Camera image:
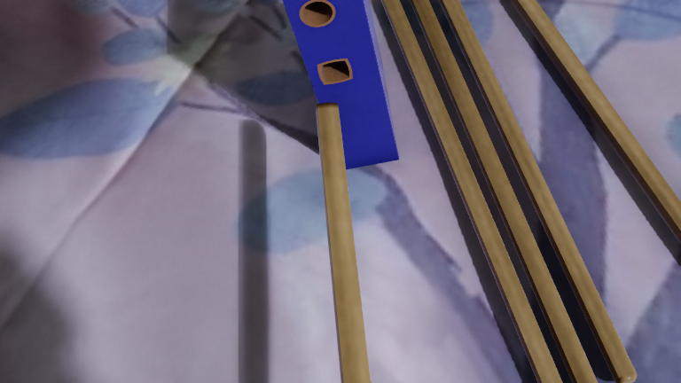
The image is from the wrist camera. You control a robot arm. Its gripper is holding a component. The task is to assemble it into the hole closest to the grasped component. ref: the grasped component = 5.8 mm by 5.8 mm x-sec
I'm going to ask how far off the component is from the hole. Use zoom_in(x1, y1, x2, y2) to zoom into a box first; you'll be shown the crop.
zoom_in(250, 30, 400, 180)
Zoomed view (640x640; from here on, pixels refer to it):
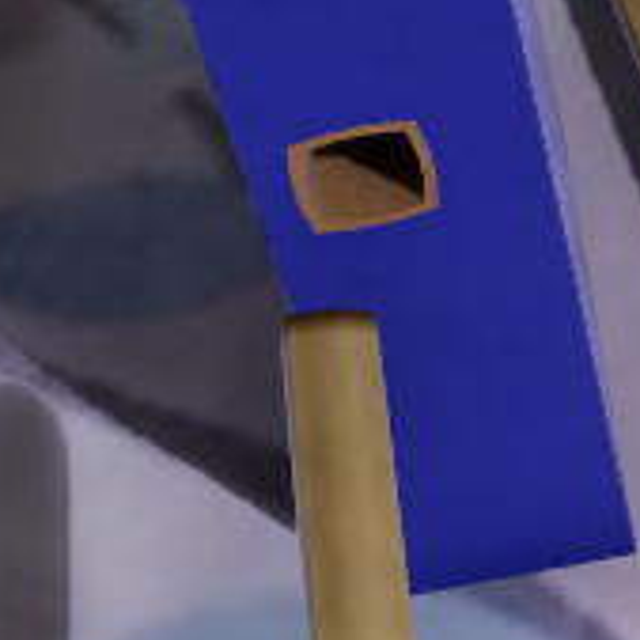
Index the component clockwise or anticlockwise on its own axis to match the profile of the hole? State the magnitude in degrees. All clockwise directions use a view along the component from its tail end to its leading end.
13° anticlockwise
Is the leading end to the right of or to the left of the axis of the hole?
Left
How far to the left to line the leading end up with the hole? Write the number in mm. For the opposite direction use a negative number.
-3.2
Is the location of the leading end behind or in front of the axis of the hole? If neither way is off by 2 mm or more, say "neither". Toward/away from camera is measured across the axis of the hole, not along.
Behind
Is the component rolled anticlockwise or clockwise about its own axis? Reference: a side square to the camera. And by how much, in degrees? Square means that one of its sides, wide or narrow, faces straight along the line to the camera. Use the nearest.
5° clockwise
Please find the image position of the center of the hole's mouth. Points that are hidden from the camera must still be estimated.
[363, 178]
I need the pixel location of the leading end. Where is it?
[328, 333]
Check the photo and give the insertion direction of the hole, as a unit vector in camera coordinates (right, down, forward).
[-0.09, -0.82, 0.56]
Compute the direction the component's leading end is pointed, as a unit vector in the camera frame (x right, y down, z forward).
[-0.09, -0.81, 0.58]
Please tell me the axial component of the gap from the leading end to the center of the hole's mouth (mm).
8.9
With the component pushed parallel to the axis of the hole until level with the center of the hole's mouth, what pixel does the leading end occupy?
[316, 224]
